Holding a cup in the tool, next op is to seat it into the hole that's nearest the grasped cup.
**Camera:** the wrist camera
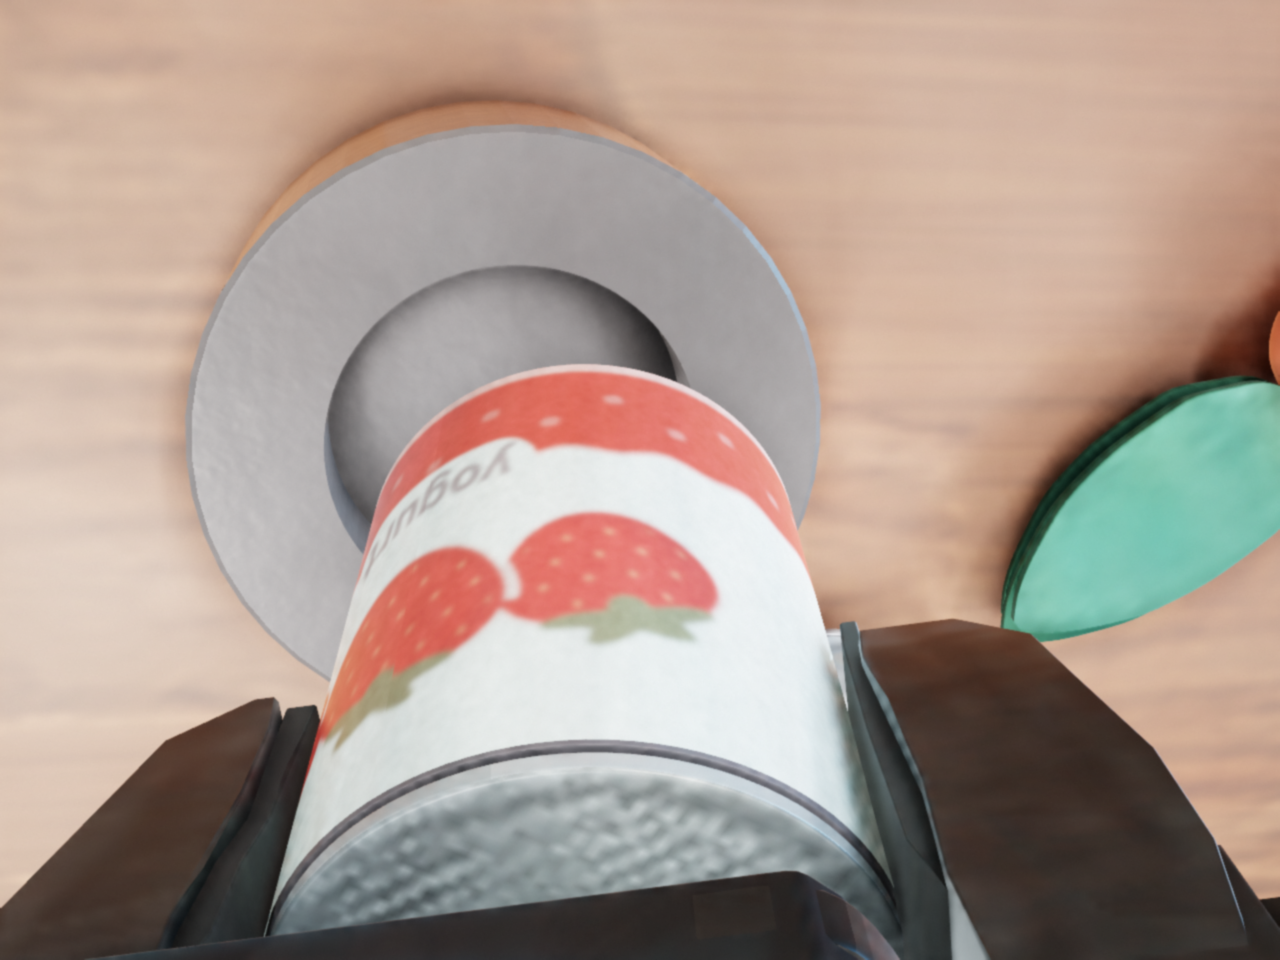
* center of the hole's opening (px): (515, 450)
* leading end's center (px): (584, 552)
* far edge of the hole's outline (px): (562, 611)
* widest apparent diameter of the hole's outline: 375 px
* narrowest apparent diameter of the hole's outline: 351 px
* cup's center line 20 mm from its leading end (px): (585, 664)
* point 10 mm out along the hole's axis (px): (522, 477)
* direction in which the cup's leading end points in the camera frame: [-0.04, -0.48, 0.88]
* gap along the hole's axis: 32.8 mm
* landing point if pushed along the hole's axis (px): (551, 451)

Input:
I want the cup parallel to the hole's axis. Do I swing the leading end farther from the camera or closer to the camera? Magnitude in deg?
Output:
7° farther

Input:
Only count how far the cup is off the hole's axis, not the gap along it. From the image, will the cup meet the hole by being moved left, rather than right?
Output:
Yes

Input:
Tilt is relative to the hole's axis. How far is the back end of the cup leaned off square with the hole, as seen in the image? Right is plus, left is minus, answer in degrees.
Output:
-9°

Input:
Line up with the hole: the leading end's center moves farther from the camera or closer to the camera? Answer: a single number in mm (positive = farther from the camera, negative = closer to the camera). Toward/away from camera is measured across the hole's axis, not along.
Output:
-1.5

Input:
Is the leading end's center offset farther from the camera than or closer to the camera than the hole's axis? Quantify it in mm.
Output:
1.5 mm farther
